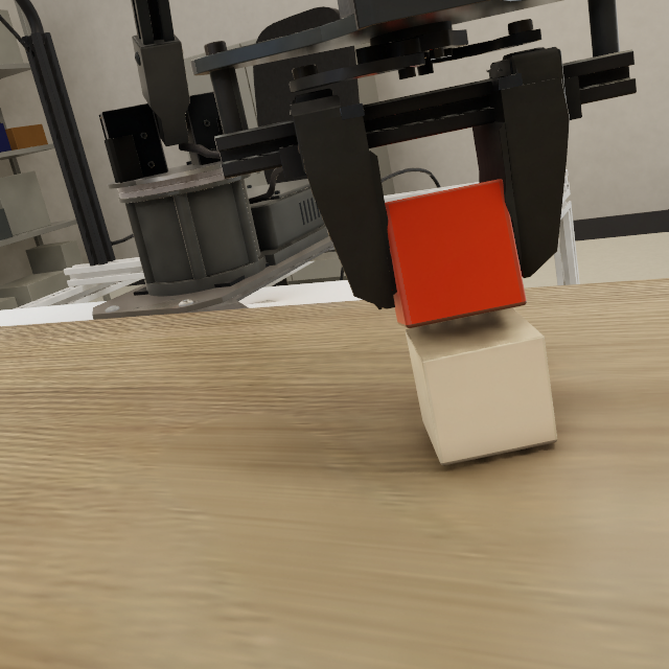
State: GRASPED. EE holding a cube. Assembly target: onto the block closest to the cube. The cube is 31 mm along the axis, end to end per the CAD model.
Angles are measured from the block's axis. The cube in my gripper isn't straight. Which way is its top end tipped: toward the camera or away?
Away from the camera.
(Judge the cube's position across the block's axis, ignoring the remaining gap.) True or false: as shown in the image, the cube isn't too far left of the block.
False
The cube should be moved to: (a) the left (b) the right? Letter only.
b
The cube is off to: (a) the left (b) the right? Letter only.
a
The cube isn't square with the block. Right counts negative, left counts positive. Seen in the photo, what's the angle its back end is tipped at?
2°
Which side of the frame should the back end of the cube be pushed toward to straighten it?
Right
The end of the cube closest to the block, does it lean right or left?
It leans right.
